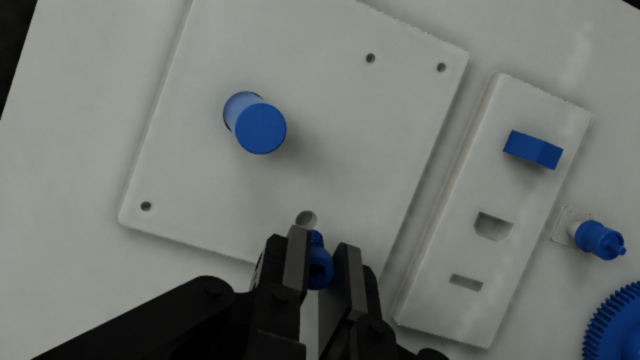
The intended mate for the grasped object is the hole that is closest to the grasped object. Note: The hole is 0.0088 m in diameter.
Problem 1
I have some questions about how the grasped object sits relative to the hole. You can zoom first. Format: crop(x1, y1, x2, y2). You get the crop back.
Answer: crop(260, 210, 360, 310)
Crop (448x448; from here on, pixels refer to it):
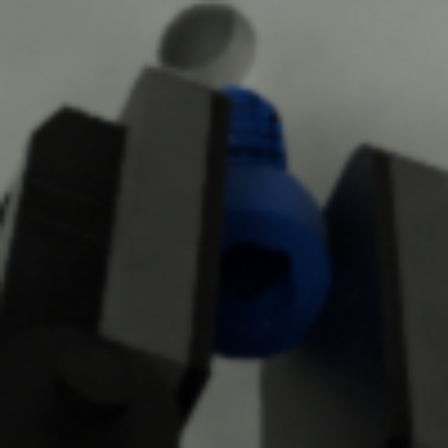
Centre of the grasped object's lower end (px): (233, 129)
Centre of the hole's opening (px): (208, 51)
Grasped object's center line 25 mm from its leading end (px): (245, 266)
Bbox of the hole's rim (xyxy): [160, 4, 256, 98]
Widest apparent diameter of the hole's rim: 99 px
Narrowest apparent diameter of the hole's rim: 91 px
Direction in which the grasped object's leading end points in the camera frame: [-0.05, -0.32, 0.95]
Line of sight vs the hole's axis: 20.8°
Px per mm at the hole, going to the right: 10.9
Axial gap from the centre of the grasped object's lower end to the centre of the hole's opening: 16.7 mm
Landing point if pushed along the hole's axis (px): (192, 71)

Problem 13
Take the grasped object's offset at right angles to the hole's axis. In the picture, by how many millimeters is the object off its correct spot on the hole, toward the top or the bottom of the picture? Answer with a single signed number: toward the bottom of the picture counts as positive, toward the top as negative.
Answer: +1.7 mm

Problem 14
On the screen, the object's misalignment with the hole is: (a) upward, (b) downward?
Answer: (b) downward

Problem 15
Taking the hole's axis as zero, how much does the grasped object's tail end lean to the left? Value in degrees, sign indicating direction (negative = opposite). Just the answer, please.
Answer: +10.4

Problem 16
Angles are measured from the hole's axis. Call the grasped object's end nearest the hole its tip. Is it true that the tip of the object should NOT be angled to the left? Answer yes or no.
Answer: no

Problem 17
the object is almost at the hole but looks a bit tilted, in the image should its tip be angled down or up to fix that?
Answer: its tip should be angled down.

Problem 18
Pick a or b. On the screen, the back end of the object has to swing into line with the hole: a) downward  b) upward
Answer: b
